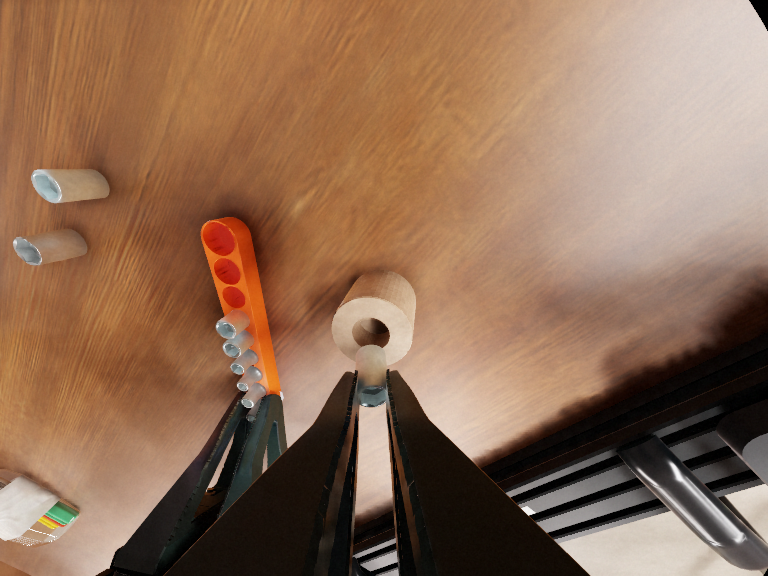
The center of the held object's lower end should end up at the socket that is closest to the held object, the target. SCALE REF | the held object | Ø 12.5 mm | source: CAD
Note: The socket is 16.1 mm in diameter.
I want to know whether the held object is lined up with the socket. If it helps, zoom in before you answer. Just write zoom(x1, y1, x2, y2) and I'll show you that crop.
zoom(300, 280, 430, 410)
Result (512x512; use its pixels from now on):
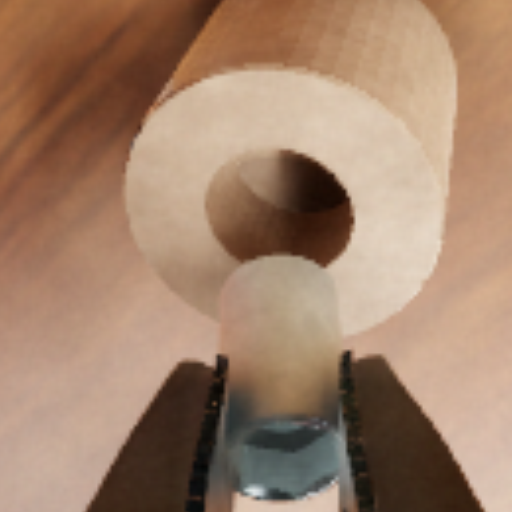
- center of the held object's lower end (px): (278, 294)
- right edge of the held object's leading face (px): (334, 303)
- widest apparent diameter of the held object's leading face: 117 px
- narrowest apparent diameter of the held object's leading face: 85 px
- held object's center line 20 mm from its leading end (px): (285, 457)
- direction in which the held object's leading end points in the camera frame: [-0.07, -0.51, 0.86]
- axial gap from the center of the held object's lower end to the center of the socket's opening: 3 mm
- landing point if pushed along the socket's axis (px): (284, 275)
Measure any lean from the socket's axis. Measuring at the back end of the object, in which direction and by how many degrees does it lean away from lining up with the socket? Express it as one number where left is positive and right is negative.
-14°
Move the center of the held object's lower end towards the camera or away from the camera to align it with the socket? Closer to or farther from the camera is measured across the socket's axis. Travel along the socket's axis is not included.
towards
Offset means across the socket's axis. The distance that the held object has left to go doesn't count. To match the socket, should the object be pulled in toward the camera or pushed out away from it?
Pulled in
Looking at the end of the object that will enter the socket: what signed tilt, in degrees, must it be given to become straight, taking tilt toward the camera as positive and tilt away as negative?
-3°
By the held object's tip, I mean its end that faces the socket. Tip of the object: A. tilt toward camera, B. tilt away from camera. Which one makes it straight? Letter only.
B
